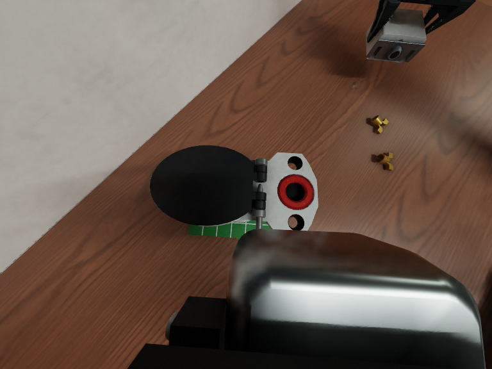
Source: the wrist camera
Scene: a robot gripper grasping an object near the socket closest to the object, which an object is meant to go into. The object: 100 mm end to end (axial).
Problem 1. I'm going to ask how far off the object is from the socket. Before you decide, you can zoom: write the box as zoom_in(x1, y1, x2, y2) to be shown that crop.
zoom_in(210, 140, 310, 240)
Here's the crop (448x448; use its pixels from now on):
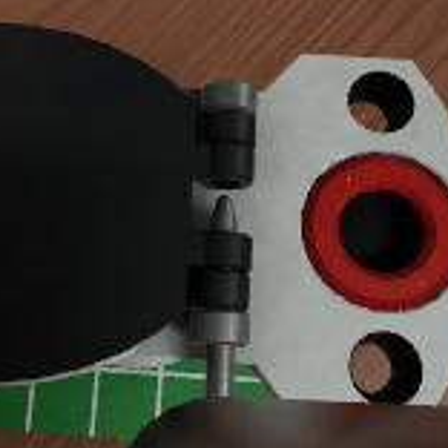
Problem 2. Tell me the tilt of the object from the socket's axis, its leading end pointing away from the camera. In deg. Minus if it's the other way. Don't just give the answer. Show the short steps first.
If it were straight, the object would be seen about 76° from end-on
It's seen about 75° from end-on
Its back end leans 76 - 75 = 1° nearer to the camera, so its leading end points further from the camera
=> 1
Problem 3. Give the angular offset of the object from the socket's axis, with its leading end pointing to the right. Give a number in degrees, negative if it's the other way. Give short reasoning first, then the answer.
Leading end at [224, 194]
30 mm back along its center line: [221, 330]
If it were straight, that would be at [218, 330]
The difference has a component of 2.6 px to the right
At about 4.71 px/mm, that's 2.6 / 4.71 = 0.6 mm
Its back end leans asin(0.6 / 30) = 1° that way, so its leading end points to the left
=> -1
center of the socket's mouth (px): [225, 183]
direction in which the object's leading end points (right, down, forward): [0.05, -0.97, 0.24]
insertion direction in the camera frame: [0.07, -0.97, 0.23]
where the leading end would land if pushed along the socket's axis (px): [224, 182]
